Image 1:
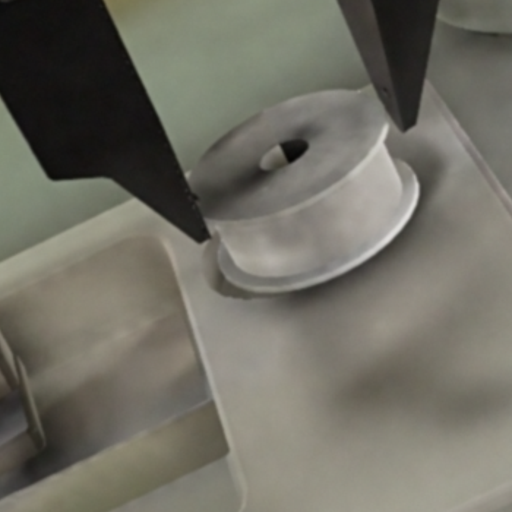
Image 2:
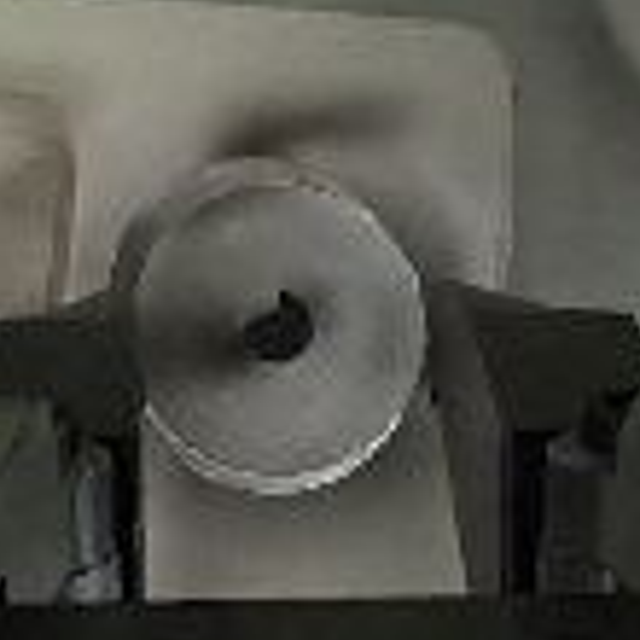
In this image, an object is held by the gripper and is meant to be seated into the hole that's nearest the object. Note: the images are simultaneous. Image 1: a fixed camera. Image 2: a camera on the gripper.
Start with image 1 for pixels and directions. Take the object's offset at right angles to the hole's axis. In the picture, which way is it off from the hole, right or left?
right

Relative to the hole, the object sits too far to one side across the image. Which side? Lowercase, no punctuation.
right

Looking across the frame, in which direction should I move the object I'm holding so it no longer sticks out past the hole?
To the left.

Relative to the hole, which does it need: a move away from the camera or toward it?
away

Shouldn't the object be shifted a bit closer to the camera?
No
